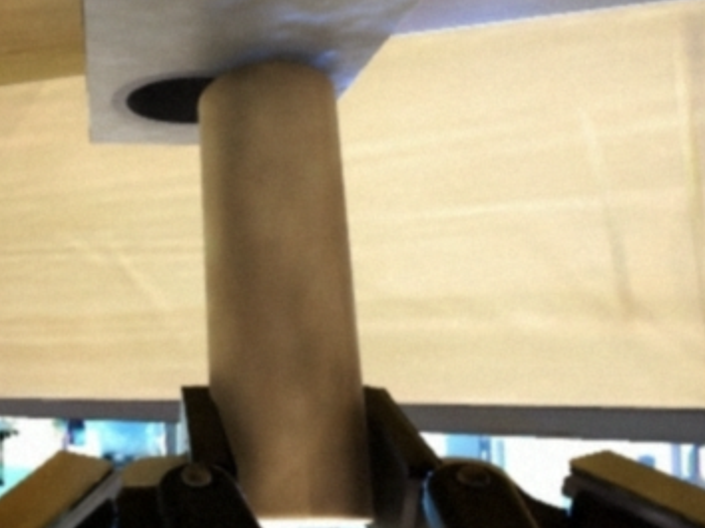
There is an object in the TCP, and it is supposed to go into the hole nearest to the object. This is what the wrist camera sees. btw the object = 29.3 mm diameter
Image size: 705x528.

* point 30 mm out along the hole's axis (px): [192, 231]
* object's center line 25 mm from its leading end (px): [272, 205]
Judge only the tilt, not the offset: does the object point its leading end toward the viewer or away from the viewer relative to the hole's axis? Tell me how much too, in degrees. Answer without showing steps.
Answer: 13° away
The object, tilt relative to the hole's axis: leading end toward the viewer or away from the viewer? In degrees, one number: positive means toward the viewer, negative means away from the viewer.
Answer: -13
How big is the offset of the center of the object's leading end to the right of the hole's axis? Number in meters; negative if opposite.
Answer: 0.016
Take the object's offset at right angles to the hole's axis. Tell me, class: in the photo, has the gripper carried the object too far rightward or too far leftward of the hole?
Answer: It has carried it too far rightward.
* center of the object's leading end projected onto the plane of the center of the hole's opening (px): [265, 85]
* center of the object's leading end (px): [265, 99]
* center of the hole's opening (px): [192, 102]
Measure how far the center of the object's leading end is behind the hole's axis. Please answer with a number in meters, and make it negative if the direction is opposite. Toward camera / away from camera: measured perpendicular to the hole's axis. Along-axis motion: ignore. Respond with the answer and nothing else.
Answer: -0.009
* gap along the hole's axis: 0.003 m
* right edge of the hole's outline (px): [260, 99]
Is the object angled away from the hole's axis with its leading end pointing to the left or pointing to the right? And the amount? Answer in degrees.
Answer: 2° left
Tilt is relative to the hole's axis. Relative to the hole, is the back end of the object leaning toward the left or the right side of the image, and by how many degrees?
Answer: Toward the right side, 2 degrees
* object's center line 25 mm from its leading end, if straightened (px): [266, 214]
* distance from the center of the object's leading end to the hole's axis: 0.018 m
